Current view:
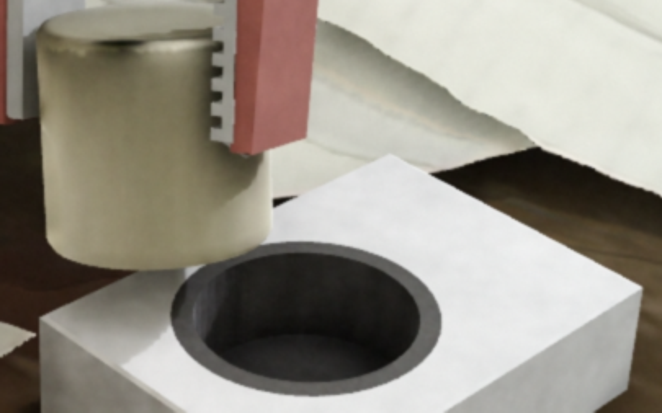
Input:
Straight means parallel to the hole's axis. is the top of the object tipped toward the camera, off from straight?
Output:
no
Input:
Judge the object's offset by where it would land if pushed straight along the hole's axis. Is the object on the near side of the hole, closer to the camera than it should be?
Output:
No
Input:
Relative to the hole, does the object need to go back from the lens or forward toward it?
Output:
Forward toward the lens, 8.7 mm.
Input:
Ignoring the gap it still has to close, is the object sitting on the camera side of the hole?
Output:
No
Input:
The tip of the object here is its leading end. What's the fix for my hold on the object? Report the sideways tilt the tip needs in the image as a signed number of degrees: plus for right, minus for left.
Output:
-3.5°
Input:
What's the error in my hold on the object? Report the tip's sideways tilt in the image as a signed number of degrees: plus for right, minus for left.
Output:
3.5°
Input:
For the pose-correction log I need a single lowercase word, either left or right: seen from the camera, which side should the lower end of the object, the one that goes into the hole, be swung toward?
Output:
left
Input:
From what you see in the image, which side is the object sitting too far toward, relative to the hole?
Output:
The left
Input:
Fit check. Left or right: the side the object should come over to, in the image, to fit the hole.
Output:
Right
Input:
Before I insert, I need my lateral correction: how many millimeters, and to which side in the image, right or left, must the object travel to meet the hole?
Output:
25.2 mm, right
